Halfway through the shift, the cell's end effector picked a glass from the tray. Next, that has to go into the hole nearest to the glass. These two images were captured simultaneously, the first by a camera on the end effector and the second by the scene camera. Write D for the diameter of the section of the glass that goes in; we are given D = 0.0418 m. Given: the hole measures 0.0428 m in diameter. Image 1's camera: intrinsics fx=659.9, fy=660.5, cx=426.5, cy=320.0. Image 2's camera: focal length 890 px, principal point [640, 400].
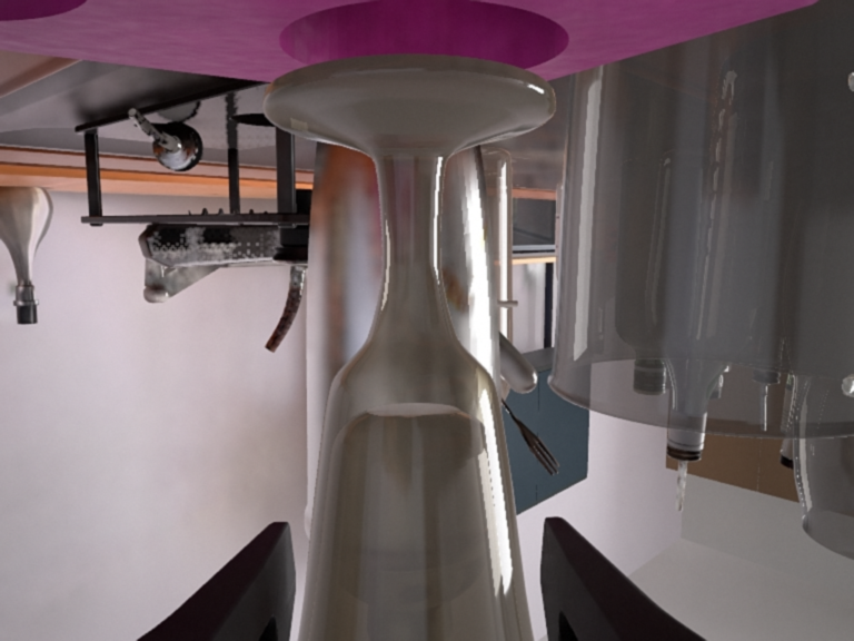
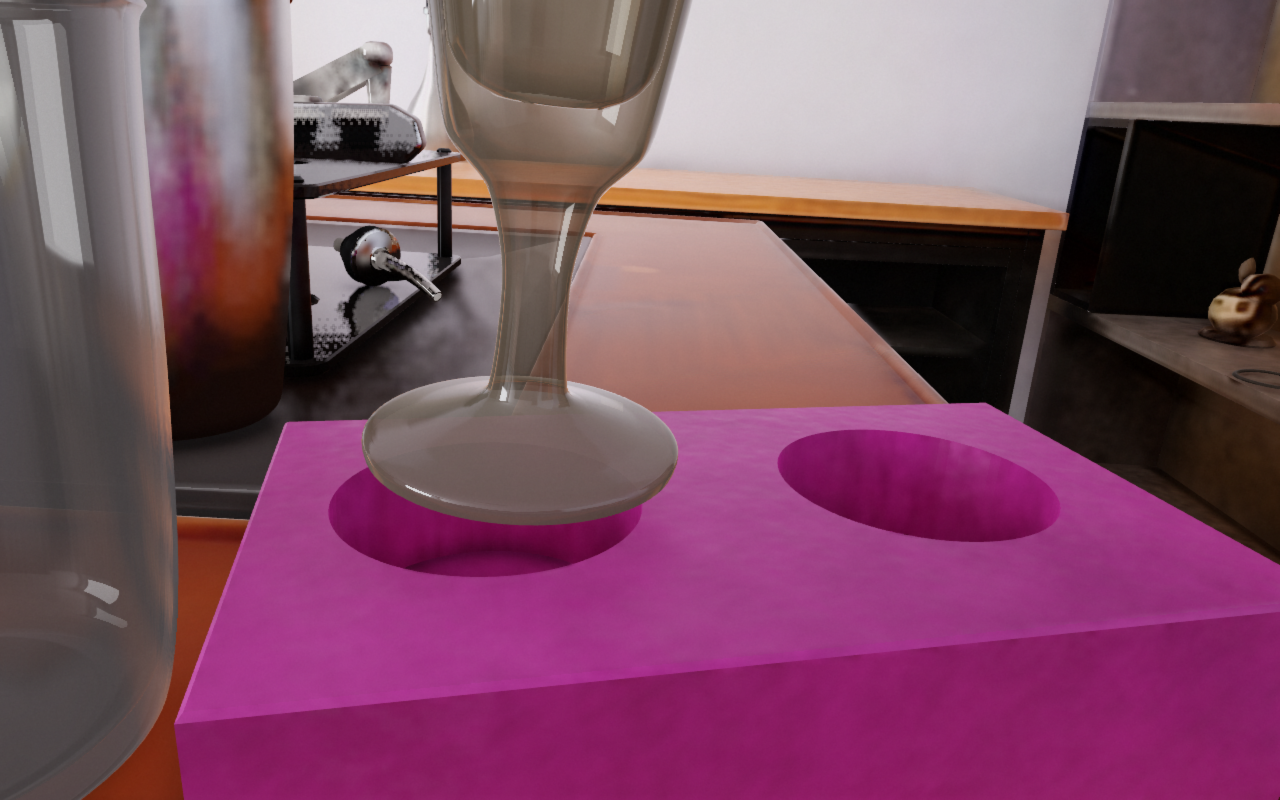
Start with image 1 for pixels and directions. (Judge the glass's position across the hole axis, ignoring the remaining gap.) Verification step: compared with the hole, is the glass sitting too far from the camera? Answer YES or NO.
NO
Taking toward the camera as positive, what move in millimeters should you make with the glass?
-4.6 mm
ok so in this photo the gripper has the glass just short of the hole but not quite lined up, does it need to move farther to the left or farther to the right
farther to the right
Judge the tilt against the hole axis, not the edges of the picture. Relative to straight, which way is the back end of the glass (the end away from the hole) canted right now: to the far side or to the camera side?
Camera side
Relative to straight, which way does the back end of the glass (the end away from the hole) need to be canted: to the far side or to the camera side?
Far side
